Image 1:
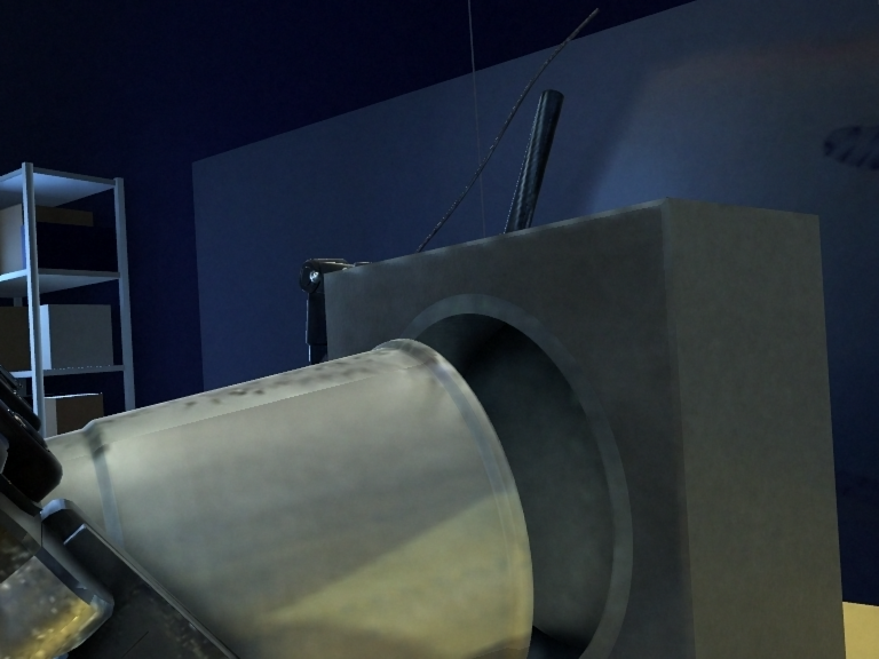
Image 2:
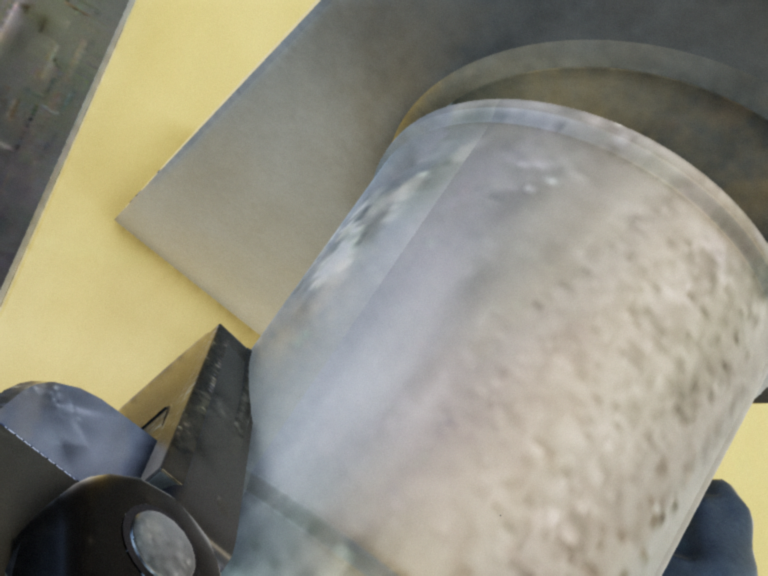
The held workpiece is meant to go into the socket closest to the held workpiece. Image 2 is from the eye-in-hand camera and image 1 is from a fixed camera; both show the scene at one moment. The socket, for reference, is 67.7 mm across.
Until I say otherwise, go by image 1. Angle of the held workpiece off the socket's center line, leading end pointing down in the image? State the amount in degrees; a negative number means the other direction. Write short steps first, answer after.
Leading end at (426, 516)
30 mm back along its center line: (266, 561)
If it were straight, that would be at (273, 553)
The difference has a component of 7.3 px down in the image
At about 6.43 px/mm, that's 7.3 / 6.43 = 1.1 mm
Its back end leans asin(1.1 / 30) = 2° that way, so its leading end points up in the image
Final answer: -2
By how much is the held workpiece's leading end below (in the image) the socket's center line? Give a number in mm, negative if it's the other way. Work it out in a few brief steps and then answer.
Leading end at (426, 516), socket at (473, 494)
Gap along the axis ≈ 8.6 mm
Pushed straight in, it lands at (463, 507)
Its miss has a component of 11.2 px down in the image
Scale that way ≈ 5.44 px/mm
Offset = 11.2 / 5.44 = 2.1 mm
Final answer: 2.1
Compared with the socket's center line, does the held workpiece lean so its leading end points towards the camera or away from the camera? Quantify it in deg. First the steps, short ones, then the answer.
If it were straight, the held workpiece would be seen about 56° from end-on
It's seen about 64° from end-on
Its back end leans 64 - 56 = 8° away from the camera, so its leading end points towards the camera
Final answer: 8 degrees towards
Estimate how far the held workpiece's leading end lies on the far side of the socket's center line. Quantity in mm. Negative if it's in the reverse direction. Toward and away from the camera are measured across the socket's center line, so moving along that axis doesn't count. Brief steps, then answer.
Image 1: leading end at (426, 516), socket at (473, 494)
Image 2: leading end at (549, 279), socket at (593, 248)
Let g be the gap along the axis, d the offset away from image 1's camera, and s the offset downward in image 1
s ≈ 2.1 mm
In image 1 it looks 9.2 mm out along the axis: 0.79 g + 0.61 d - 0.01 s = 9.2
In image 2 it looks -4.5 mm across the axis (right is positive): -0.89 d - 0.45 s = -4.5
Solving: g = 8.6 mm, d = 4.0 mm
Final answer: 4.0
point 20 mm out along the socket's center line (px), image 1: (382, 514)
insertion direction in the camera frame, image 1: [0.80, -0.04, 0.60]
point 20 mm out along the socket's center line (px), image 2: (554, 348)
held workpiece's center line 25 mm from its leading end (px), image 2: (470, 403)
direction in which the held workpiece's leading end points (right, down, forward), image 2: [0.56, -0.69, 0.46]
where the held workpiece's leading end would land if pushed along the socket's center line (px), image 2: (566, 239)
